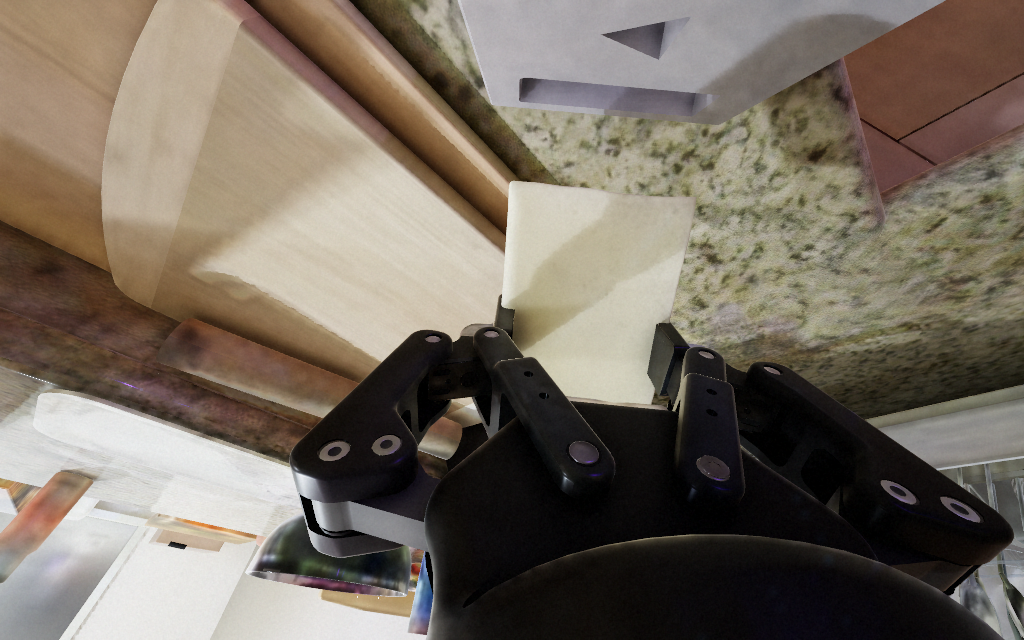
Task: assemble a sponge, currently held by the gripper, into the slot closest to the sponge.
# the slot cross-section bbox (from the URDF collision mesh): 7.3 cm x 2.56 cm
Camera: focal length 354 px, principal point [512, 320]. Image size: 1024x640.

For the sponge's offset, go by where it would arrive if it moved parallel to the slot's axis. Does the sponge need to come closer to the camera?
No.
